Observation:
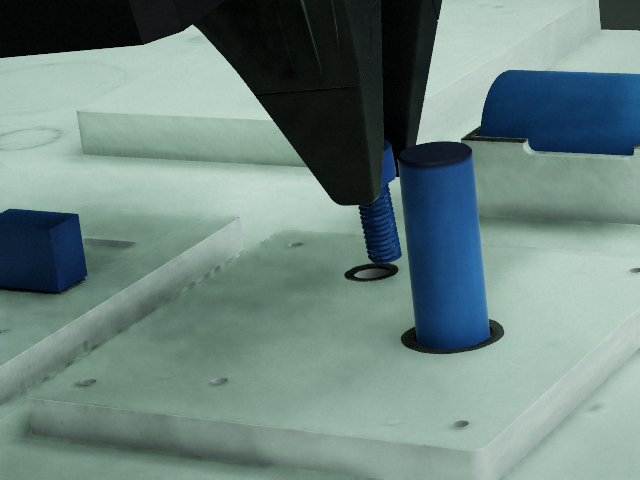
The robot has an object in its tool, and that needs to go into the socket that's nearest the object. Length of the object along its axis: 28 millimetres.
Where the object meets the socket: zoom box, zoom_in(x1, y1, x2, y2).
zoom_in(310, 170, 460, 320)
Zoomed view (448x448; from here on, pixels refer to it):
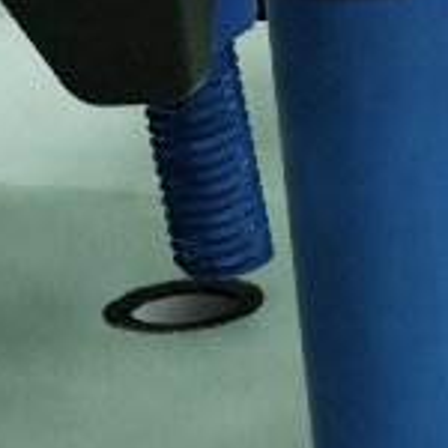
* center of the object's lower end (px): [224, 258]
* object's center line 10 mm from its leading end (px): [202, 143]
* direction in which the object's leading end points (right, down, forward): [0.18, 0.89, 0.41]
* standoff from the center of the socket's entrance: 0.0045 m
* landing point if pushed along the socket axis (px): [230, 312]
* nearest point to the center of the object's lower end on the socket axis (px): [177, 250]

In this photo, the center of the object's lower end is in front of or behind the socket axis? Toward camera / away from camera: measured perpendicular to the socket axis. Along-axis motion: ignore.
in front

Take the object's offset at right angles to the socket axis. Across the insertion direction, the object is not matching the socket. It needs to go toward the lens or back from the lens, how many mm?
Back from the lens, 3.2 mm.

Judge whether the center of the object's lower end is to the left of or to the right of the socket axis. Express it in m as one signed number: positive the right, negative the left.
0.0036

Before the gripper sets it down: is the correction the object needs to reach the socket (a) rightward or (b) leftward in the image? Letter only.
b

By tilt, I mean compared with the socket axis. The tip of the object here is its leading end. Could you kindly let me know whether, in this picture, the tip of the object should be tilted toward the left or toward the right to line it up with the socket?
The tip should be tilted toward the left.

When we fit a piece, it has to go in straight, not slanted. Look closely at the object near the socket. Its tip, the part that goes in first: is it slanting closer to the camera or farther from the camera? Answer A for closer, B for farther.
B
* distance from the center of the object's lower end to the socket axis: 0.0048 m
